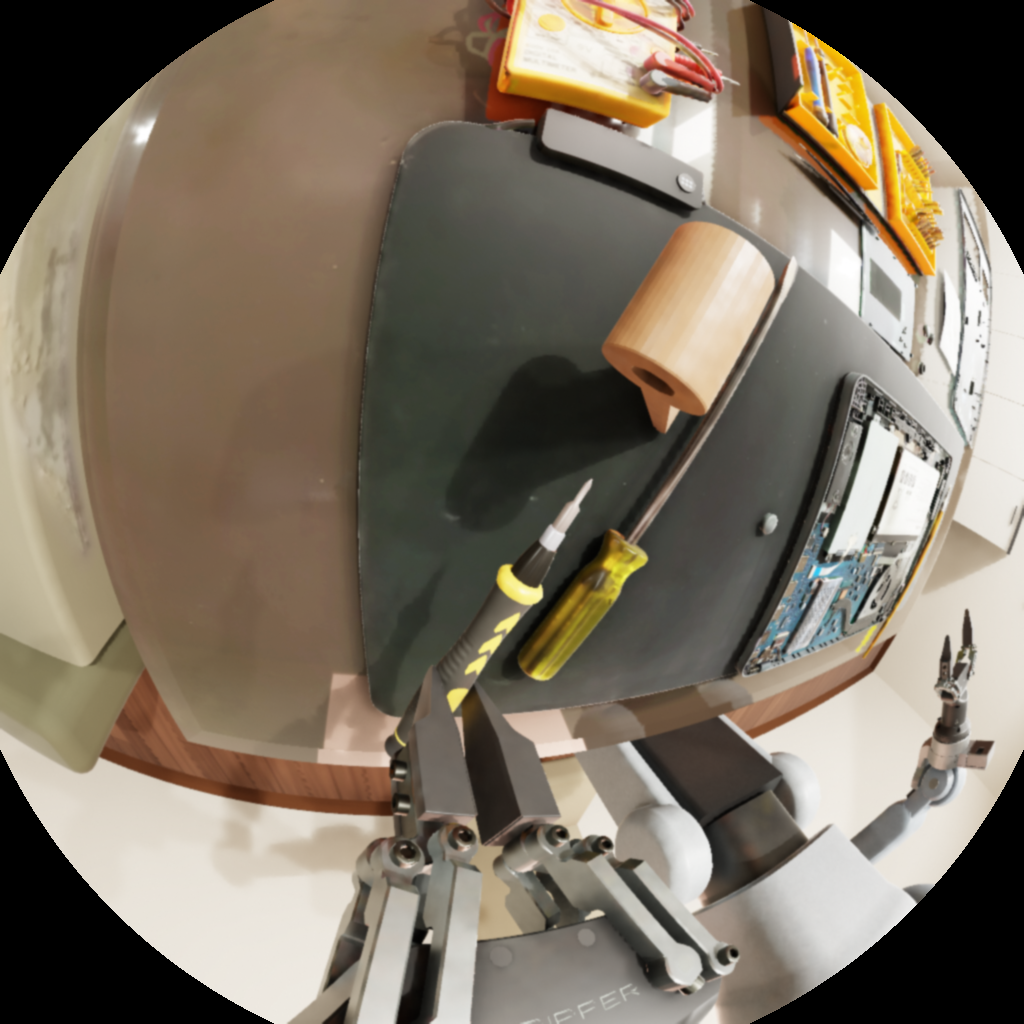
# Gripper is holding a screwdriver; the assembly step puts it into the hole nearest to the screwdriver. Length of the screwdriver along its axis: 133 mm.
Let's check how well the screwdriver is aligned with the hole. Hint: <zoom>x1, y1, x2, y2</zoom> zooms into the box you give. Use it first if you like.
<zoom>490, 320, 770, 600</zoom>
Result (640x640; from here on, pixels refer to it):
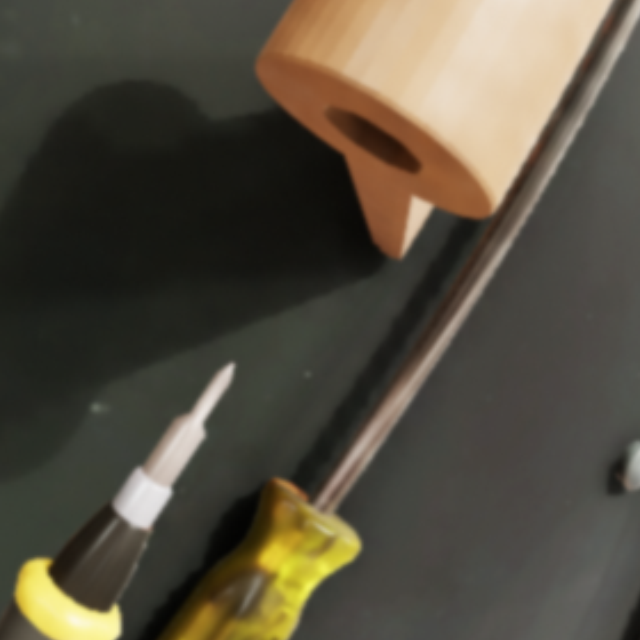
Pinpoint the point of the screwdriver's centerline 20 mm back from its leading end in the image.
[139, 502]
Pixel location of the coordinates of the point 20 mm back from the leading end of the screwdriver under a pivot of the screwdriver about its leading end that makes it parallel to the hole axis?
[140, 504]
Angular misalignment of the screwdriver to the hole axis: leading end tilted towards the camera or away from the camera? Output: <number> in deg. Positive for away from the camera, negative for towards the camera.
-2
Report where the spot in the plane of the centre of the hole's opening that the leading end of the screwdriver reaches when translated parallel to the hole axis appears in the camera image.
[375, 137]
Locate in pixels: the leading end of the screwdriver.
[232, 363]
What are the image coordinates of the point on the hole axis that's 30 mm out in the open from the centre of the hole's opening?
[239, 352]
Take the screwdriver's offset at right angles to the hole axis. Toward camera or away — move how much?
1.8 mm away from the camera.
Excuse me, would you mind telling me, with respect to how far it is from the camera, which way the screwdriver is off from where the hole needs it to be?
Too near the camera
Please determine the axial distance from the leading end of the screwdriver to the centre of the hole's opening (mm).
31.4 mm
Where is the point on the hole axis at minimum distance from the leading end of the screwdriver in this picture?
[232, 362]
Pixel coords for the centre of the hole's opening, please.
[372, 140]
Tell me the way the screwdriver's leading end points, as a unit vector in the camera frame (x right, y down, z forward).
[0.52, -0.81, -0.26]
